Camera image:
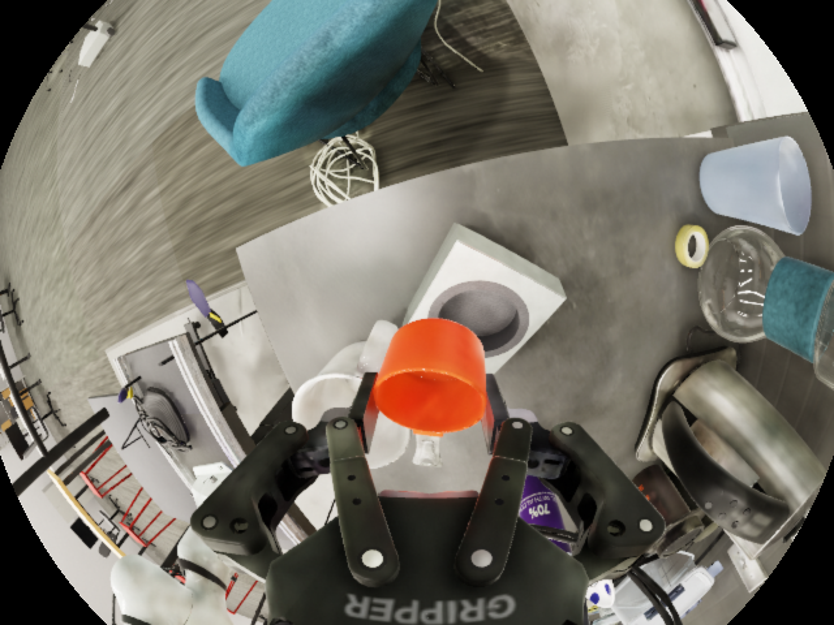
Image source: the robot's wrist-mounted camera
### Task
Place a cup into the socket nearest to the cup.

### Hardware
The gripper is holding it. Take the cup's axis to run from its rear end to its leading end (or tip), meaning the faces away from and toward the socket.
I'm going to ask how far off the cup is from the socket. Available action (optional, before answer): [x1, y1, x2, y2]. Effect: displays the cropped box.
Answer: [240, 210, 550, 520]
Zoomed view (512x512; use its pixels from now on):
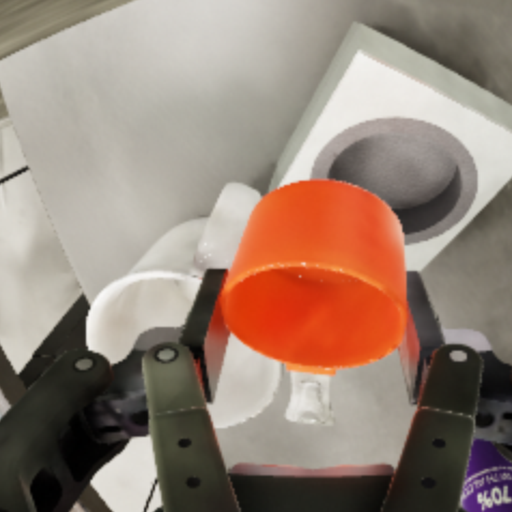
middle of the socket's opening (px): [394, 188]
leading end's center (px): [325, 234]
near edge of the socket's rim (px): [399, 132]
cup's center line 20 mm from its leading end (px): [318, 282]
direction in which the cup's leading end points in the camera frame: [0.15, -0.63, 0.76]
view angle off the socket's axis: 41 degrees
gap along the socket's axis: 43.9 mm
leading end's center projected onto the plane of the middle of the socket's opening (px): [336, 152]
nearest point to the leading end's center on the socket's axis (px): [394, 271]
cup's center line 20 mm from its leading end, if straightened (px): [318, 282]
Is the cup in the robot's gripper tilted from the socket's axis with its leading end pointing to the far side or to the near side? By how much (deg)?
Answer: 0 degrees
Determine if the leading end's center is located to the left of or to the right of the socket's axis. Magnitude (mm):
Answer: 24.0 mm left
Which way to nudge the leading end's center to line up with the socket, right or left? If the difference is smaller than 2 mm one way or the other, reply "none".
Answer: right
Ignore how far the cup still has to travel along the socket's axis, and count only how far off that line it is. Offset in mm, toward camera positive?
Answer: 16.8 mm
